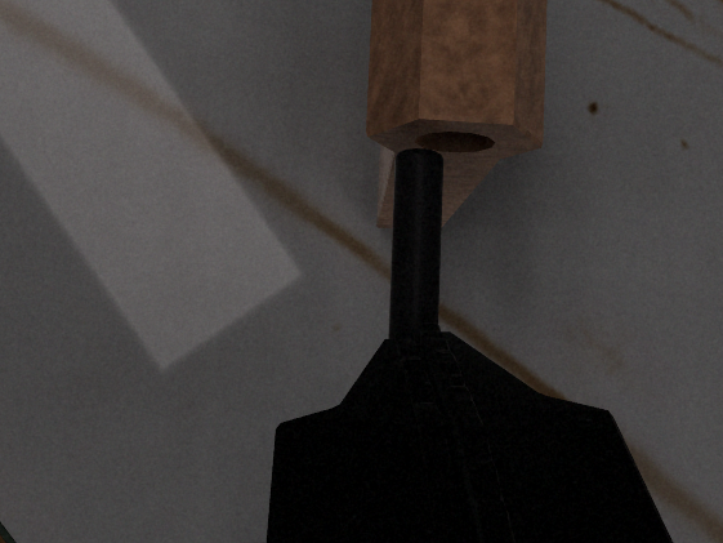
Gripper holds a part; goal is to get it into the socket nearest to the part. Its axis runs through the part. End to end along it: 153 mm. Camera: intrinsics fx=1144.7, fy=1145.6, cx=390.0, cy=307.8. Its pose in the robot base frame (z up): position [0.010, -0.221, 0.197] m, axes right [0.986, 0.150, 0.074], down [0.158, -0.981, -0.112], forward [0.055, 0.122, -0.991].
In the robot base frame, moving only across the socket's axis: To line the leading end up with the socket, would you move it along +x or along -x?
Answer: +x
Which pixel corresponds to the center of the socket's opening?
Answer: [454, 142]
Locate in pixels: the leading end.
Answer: [419, 152]
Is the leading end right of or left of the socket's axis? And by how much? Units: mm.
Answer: 4.2 mm left
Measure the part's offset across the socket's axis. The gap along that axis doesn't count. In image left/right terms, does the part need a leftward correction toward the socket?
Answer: No
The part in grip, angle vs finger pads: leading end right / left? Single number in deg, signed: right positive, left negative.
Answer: 2
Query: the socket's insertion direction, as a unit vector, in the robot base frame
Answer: [-0.11, 0.99, 0.00]
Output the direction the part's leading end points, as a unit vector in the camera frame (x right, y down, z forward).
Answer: [0.04, -0.99, 0.10]
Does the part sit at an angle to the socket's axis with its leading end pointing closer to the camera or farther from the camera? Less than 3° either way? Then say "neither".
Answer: neither
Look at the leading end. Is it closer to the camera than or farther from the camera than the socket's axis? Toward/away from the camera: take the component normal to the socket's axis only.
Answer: Closer
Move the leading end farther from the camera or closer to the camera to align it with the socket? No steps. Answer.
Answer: Farther
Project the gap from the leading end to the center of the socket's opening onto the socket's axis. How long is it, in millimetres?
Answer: 2.2 mm
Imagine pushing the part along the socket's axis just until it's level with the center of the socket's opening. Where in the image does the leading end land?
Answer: [420, 134]
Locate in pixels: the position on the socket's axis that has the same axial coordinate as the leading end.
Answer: [454, 160]
